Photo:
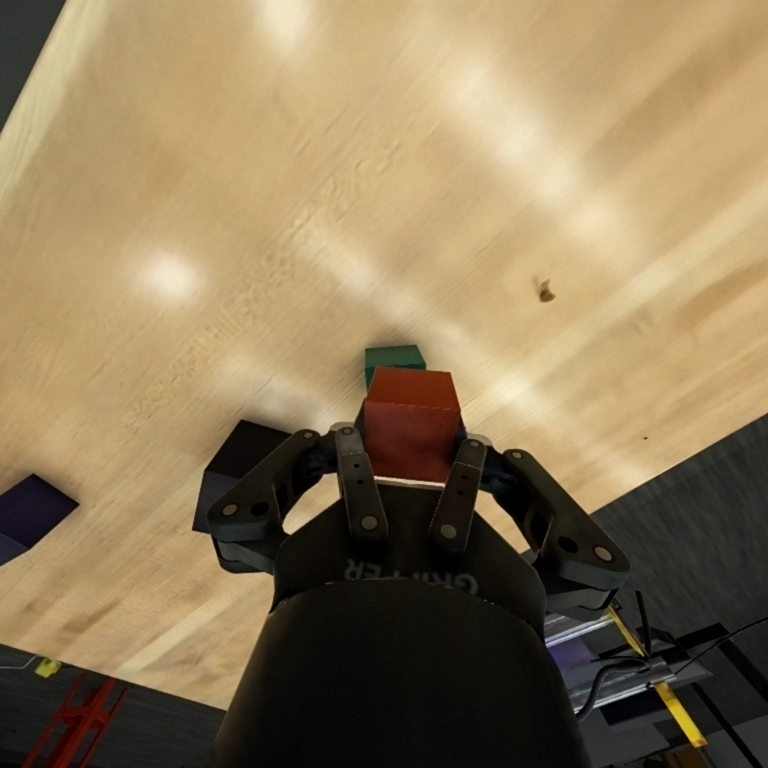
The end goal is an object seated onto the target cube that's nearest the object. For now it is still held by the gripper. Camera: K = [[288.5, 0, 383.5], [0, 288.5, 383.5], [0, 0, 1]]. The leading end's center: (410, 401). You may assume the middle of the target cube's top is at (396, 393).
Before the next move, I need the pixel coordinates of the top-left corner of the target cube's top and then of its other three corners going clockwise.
(364, 367), (426, 362), (426, 416), (369, 421)
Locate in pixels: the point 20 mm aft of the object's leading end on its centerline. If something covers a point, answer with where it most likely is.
(409, 416)
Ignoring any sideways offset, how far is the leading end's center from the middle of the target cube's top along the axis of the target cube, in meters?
0.0131 m
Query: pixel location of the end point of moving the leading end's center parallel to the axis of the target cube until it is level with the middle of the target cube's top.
(407, 393)
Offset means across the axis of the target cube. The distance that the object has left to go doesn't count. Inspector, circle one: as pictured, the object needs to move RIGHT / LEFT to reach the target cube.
Left
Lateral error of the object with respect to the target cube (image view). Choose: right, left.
Right
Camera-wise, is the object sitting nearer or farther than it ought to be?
farther
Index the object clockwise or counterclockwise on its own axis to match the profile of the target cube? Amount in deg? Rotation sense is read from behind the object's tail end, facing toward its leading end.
6° counterclockwise
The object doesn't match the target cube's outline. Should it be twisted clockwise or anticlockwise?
anticlockwise
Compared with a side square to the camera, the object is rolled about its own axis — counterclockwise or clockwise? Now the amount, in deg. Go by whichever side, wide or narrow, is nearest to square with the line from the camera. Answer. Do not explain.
3° clockwise
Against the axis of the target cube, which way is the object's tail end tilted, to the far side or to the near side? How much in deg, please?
2° to the near side
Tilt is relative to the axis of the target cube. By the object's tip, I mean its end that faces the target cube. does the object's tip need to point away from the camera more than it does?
no
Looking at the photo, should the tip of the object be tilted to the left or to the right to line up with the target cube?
To the left.
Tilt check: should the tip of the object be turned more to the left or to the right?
left
